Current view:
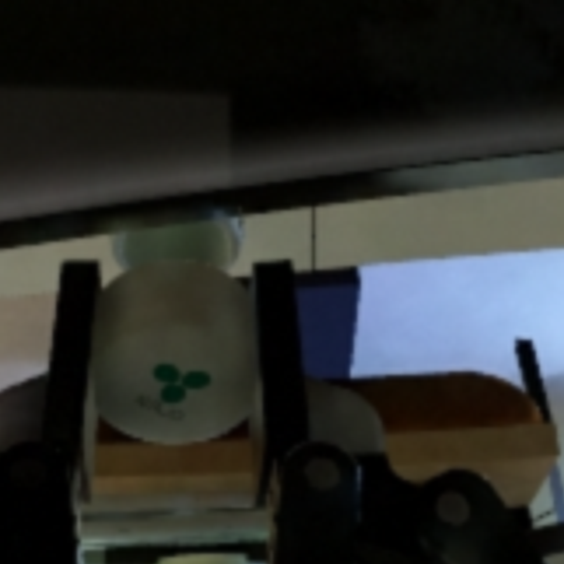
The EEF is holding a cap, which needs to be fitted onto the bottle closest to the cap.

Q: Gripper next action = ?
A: Swing the cap's rear end 13 deg further from the camera, pivoting on its leading end. Then push it straight on.
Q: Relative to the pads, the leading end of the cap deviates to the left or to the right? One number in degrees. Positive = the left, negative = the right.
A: 0
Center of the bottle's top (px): [176, 249]
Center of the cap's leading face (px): [174, 320]
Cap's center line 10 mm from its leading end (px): [174, 359]
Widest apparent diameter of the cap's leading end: 166 px
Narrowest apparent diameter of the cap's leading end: 122 px
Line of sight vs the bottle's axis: 51 deg
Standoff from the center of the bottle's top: 16 mm
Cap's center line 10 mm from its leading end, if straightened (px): [174, 367]
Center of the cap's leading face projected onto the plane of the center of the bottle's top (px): [173, 248]
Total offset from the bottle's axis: 1 mm
